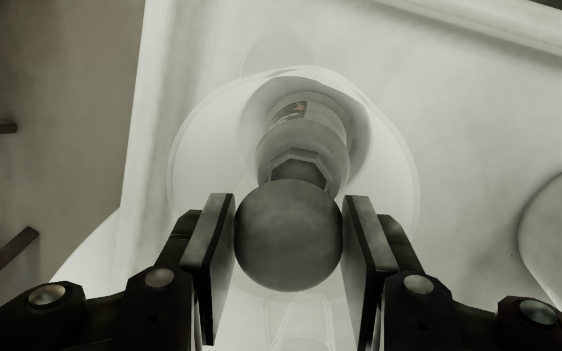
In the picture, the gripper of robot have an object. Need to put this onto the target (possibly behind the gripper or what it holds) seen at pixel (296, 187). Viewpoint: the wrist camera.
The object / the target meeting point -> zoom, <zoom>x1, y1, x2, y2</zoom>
<zoom>190, 100, 390, 300</zoom>
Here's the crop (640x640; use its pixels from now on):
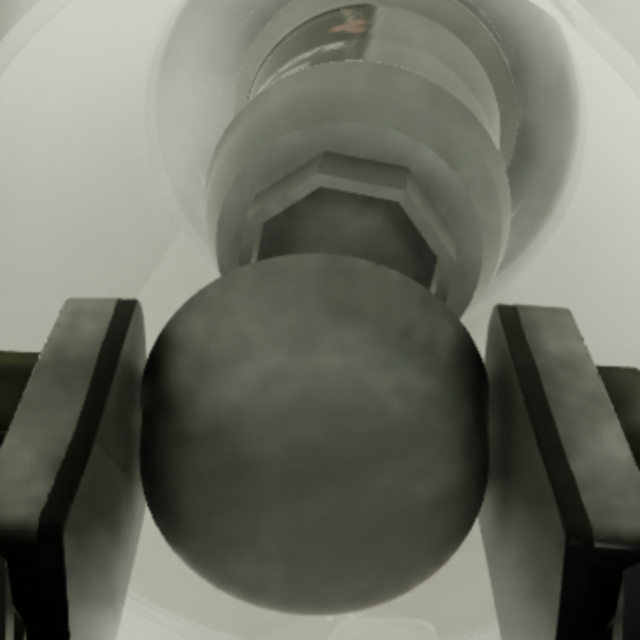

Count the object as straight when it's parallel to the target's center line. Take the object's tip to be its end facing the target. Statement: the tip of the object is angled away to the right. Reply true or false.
false

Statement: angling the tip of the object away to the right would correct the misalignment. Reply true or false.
true
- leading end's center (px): (314, 413)
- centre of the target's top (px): (342, 280)
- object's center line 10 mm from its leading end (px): (313, 477)
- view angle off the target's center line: 23.1°
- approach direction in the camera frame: [0.11, -0.36, 0.93]
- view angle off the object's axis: 30.8°
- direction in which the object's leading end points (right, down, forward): [0.03, -0.40, 0.92]
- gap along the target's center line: 30.5 mm
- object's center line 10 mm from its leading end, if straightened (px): (302, 472)
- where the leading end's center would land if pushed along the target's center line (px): (341, 281)
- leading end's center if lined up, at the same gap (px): (315, 413)
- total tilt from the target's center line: 5.4°
